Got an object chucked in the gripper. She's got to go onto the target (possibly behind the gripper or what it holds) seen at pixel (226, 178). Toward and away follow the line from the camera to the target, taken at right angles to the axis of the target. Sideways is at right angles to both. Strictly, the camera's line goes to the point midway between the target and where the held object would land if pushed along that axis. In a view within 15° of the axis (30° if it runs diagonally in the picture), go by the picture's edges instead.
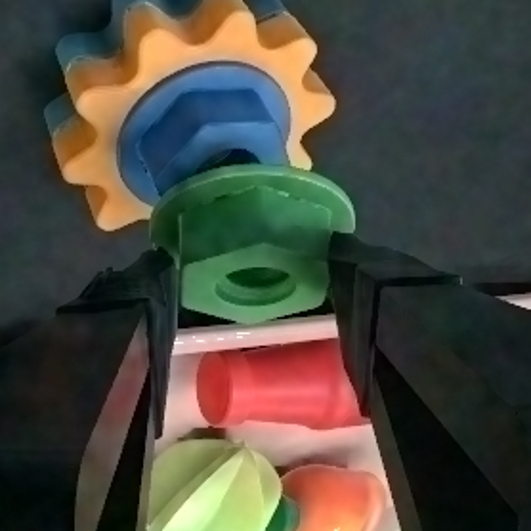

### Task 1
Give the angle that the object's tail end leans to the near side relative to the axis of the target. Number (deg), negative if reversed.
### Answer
-6
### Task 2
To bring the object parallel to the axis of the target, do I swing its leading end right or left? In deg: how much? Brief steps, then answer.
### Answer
Leading end at (251, 222)
10 mm back along its center line: (254, 274)
If it were straight, that would be at (274, 263)
The difference has a component of 22.2 px left
At about 6.21 px/mm, that's 22.2 / 6.21 = 3.6 mm
Its tail end leans asin(3.6 / 10) = 21° that way, so its leading end points right
=> left, 21 deg
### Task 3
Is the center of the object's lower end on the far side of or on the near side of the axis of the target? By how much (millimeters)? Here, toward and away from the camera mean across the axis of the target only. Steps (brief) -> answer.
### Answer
Leading end at (251, 222), target at (226, 178)
Gap along the axis ≈ 12.1 mm
Pushed straight on, it lands at (227, 177)
Its miss has a component of 1.3 px to the near side
Scale that way ≈ 3.96 px/mm
Offset = 1.3 / 3.96 = 0.3 mm
=> near side, 0.3 mm
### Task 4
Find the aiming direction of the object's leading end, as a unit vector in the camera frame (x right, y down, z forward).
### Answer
[-0.02, -0.82, 0.56]
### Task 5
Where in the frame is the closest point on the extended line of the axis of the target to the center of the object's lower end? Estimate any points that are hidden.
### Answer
(251, 224)
